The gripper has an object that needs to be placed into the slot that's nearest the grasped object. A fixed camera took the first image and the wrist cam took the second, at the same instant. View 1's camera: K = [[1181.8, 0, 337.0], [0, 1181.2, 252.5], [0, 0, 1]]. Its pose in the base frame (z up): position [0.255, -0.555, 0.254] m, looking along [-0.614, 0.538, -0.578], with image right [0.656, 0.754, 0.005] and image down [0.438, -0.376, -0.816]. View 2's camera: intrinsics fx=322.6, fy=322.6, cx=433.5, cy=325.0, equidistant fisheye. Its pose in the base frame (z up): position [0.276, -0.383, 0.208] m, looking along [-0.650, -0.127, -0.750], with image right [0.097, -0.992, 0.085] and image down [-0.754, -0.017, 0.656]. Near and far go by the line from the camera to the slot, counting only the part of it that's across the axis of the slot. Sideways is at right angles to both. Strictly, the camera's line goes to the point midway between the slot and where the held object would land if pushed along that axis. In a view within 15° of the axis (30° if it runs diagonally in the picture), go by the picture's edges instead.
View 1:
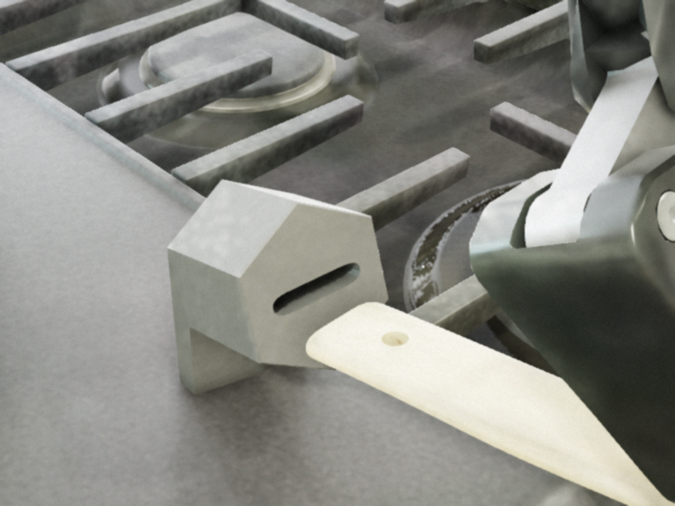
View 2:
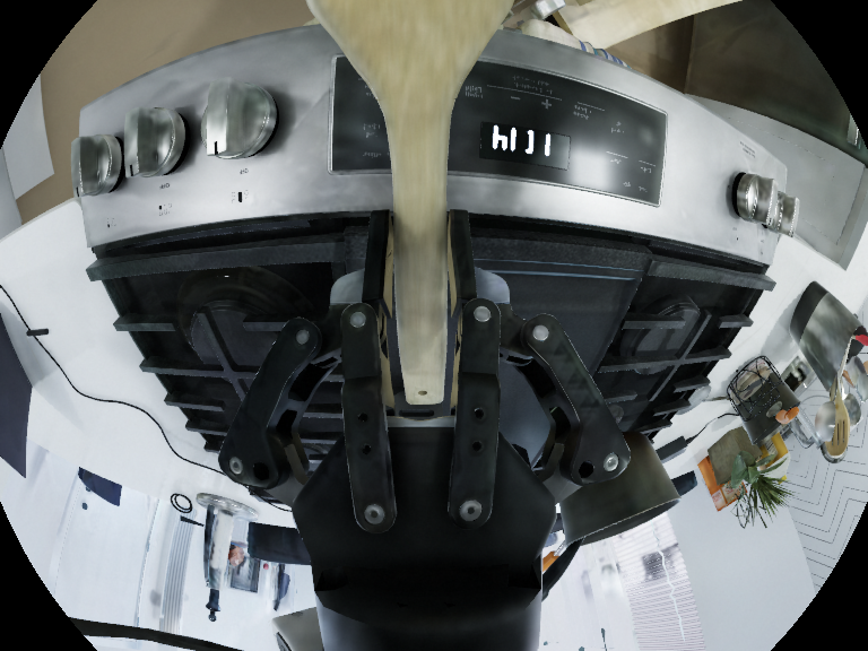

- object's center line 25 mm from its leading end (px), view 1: (416,359)

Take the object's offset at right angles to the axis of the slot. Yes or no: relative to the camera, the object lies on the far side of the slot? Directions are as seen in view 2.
Yes

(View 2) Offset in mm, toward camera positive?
-6.5 mm
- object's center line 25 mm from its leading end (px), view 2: (424,384)
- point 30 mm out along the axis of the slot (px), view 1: (389,317)
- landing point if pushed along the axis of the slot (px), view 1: (307,313)
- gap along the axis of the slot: 13.5 mm
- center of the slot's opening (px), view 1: (317,288)

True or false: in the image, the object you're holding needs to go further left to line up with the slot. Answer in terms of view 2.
True

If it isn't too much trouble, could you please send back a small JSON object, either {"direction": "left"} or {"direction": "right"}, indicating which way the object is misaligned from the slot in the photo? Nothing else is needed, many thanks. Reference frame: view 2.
{"direction": "right"}
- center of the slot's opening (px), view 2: (416,413)

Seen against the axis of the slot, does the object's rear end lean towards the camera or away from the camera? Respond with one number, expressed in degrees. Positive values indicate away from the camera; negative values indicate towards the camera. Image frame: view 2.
3.4

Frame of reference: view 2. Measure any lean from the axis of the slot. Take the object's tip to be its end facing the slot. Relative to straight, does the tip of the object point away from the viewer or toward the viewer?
toward
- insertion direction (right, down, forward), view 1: [-0.57, -0.19, 0.80]
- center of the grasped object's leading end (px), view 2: (424,401)
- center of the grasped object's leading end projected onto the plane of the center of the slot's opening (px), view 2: (422,406)
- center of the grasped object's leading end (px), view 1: (338,326)
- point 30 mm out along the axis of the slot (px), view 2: (422,401)
